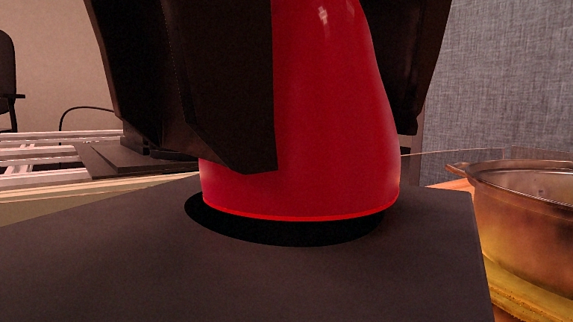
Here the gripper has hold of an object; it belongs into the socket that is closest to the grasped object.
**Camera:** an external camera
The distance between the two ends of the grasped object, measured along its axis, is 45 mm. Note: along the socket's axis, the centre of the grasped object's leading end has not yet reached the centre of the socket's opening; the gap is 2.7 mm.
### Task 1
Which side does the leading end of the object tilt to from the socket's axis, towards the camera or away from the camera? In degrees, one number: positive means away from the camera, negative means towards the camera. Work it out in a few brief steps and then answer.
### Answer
Leading end at [303, 191]
30 mm back along its center line: [297, 41]
If it were straight, that would be at [306, 39]
The difference has a component of 1.4 px away from the camera
At about 0.92 px/mm, that's 1.4 / 0.92 = 1.5 mm
Its top leans asin(1.5 / 30) = 3° that way, so its leading end points towards the camera
Answer: -3
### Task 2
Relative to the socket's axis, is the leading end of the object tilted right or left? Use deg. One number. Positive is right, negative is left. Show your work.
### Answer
Leading end at [303, 191]
30 mm back along its center line: [297, 41]
If it were straight, that would be at [306, 39]
The difference has a component of 8.9 px left
At about 5.17 px/mm, that's 8.9 / 5.17 = 1.7 mm
Its top leans asin(1.7 / 30) = 3° that way, so its leading end points right
Answer: 3
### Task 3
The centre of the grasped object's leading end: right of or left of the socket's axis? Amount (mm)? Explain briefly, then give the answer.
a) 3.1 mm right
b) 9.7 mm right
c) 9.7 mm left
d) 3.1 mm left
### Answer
Leading end at [303, 191], socket at [287, 203]
Gap along the axis ≈ 2.7 mm
Pushed straight in, it lands at [302, 204]
Its miss has a component of 14.8 px right
Scale that way ≈ 4.83 px/mm
Offset = 14.8 / 4.83 = 3.1 mm
Answer: a
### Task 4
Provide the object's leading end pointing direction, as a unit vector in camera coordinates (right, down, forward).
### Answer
[0.04, 0.99, 0.11]
